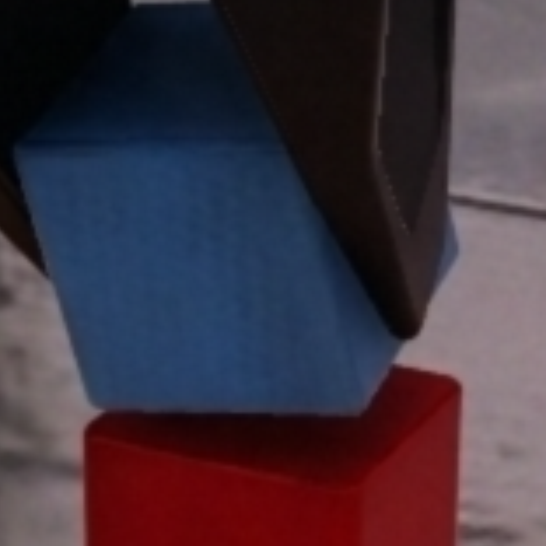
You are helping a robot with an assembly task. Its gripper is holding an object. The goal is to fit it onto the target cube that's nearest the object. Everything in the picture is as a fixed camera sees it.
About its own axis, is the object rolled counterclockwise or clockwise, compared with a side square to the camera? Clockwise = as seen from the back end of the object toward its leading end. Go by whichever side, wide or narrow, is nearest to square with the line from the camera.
clockwise
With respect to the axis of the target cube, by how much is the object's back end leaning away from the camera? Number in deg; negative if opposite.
-7
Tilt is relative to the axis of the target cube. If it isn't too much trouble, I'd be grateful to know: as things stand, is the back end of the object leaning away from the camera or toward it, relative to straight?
Toward
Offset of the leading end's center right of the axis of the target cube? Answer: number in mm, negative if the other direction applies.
0.2
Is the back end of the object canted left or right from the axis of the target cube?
left
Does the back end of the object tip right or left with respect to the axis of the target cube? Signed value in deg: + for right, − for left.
-13
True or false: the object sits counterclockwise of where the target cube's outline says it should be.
True.
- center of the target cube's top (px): [276, 403]
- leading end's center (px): [279, 333]
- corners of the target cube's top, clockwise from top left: [70, 431], [207, 323], [473, 376], [353, 492]
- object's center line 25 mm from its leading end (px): [219, 105]
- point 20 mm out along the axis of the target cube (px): [278, 212]
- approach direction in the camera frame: [-0.03, 0.90, 0.44]
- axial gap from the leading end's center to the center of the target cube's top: 7.4 mm
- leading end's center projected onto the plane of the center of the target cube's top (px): [278, 402]
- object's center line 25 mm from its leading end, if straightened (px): [282, 88]
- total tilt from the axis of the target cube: 15°
